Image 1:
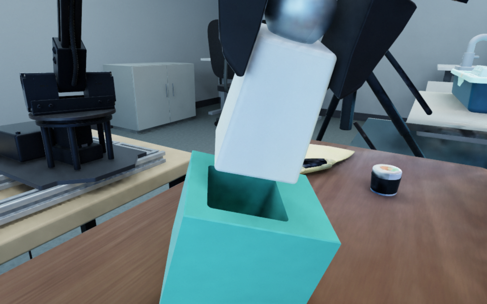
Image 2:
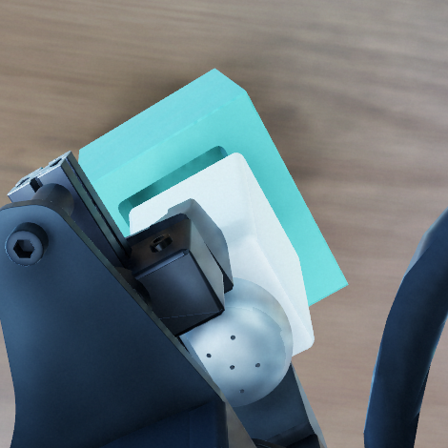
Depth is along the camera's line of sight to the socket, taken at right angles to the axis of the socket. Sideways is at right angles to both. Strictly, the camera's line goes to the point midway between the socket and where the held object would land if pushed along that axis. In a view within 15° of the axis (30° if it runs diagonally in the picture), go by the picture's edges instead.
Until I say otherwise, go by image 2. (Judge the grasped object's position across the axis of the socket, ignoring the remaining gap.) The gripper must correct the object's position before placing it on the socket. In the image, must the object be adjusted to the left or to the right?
To the left
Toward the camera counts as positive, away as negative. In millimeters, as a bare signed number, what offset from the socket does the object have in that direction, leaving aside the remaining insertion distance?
1.9
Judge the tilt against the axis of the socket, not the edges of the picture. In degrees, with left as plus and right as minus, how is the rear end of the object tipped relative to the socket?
+6°
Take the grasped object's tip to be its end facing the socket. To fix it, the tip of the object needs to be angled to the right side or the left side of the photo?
It needs to be angled to the left side.
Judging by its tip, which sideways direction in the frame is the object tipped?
Right
